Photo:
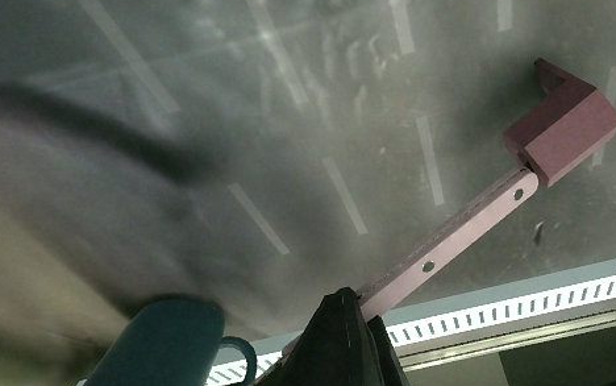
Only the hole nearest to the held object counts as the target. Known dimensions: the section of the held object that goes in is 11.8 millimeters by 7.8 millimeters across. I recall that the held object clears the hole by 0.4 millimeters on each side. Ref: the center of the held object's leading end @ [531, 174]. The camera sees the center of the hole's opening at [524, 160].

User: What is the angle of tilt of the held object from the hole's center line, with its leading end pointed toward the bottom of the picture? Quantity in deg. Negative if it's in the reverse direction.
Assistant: 0

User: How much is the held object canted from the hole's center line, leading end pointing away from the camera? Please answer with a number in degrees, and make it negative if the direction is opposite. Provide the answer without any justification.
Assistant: +15

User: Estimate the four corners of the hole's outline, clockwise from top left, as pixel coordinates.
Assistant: [513, 147], [525, 155], [535, 174], [523, 165]

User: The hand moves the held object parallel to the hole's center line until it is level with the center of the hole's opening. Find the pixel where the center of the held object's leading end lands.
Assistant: [538, 169]

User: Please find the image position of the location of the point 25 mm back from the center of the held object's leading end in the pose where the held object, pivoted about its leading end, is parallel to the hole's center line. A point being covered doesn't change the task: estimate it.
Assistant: [484, 211]
